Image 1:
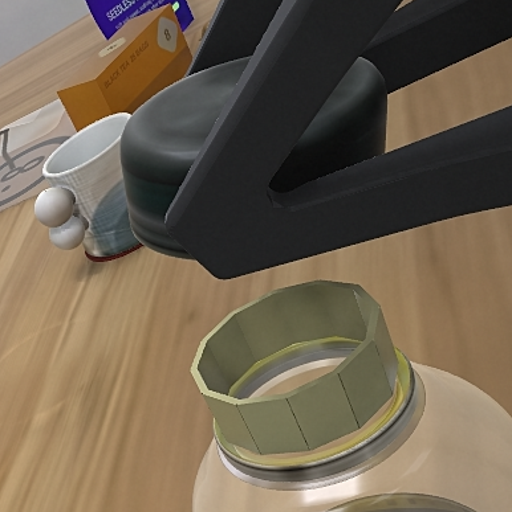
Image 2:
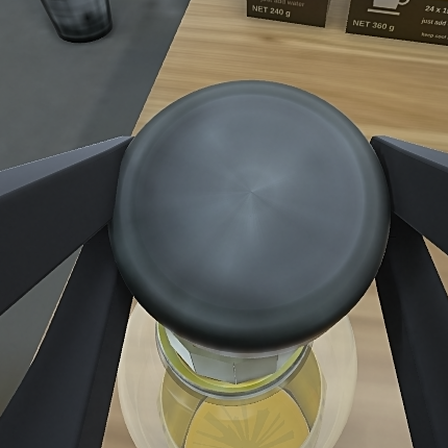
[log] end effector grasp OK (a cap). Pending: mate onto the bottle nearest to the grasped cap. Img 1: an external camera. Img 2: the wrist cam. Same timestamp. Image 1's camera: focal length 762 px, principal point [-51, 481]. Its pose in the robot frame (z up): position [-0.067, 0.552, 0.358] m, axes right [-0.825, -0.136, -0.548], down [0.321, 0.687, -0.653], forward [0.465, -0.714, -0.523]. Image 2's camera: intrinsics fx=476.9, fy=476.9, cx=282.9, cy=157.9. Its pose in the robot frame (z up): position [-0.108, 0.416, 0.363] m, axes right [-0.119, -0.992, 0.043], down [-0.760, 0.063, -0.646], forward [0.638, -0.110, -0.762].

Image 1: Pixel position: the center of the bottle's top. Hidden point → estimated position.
[279, 339]
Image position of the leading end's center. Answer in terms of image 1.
[249, 198]
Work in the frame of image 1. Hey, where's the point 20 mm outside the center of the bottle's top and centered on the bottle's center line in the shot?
[244, 258]
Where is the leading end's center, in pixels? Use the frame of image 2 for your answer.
[252, 228]
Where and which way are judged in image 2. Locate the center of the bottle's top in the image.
[237, 281]
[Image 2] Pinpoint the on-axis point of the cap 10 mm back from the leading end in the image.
[251, 210]
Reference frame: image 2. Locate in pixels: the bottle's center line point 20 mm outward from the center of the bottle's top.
[233, 234]
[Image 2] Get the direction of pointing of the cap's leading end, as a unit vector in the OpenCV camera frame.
[-0.05, 0.42, 0.91]
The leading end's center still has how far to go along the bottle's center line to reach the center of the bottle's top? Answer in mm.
29 mm
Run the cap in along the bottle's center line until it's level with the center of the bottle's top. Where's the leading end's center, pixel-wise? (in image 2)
[253, 298]
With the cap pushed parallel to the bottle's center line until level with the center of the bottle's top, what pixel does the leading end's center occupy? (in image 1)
[299, 321]
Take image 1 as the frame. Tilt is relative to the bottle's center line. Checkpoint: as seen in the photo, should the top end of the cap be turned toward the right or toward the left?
left
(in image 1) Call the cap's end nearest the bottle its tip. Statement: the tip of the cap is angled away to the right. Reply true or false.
false
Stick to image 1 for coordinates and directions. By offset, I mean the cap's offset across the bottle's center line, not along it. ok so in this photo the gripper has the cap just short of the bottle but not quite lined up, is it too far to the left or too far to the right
too far to the right
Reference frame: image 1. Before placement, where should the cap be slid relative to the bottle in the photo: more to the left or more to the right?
It should be slid more to the left.
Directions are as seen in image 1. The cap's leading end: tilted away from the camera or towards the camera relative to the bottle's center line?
Away
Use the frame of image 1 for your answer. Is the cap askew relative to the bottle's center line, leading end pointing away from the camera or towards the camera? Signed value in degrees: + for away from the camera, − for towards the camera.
2
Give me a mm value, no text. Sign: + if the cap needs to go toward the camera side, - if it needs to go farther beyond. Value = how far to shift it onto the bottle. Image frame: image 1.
3
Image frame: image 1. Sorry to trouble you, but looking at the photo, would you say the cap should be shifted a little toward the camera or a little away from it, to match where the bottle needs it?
toward
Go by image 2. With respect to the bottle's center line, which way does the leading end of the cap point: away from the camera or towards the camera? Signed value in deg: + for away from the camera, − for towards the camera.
16
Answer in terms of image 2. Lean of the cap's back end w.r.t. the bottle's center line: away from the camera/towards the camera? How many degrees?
16° towards
